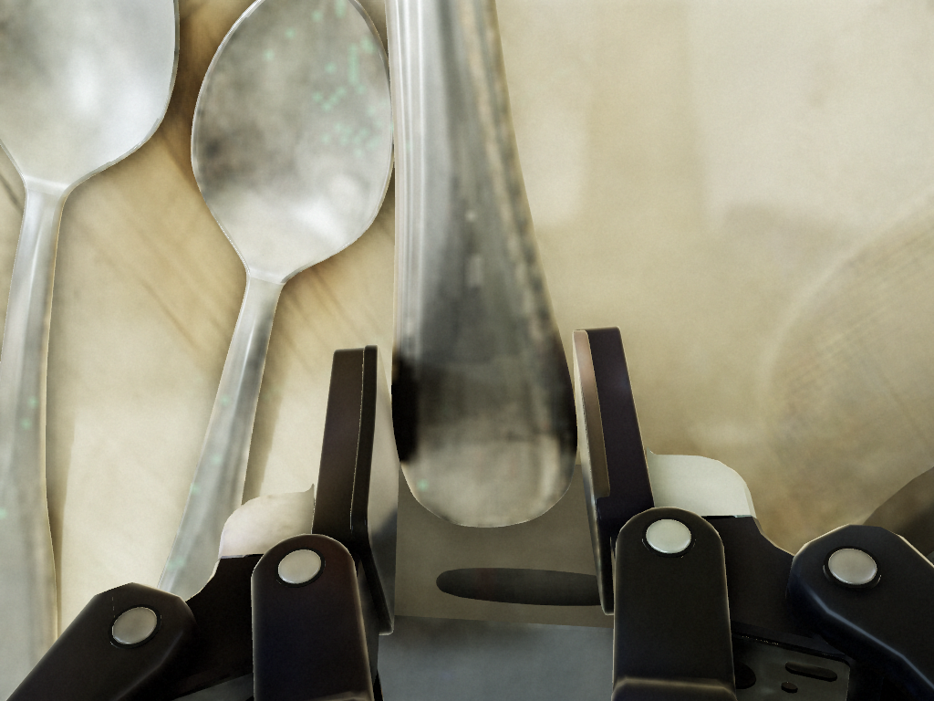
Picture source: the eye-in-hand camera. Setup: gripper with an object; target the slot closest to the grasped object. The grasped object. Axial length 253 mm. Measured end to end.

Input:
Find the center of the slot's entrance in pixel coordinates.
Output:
(531, 586)
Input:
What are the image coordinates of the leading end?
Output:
(494, 523)
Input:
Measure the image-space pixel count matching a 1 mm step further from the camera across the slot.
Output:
3.4
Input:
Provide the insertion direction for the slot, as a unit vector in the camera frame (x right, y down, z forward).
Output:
[-0.04, 0.93, 0.37]
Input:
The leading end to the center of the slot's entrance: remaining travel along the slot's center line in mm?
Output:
13 mm
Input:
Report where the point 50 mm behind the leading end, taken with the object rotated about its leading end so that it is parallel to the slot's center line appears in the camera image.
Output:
(513, 217)
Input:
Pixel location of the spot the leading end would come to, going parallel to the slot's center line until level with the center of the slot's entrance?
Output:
(490, 591)
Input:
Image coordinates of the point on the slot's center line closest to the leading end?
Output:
(536, 519)
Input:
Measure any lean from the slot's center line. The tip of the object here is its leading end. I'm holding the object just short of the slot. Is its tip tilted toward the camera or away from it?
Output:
Away from the camera.
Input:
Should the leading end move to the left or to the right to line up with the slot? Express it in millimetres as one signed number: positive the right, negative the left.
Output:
7
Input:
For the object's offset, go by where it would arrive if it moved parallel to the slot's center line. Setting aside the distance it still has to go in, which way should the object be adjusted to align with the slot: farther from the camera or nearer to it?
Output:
Farther
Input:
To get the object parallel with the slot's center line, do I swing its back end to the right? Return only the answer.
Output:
yes
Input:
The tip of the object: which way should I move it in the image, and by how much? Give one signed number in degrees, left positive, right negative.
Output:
8°
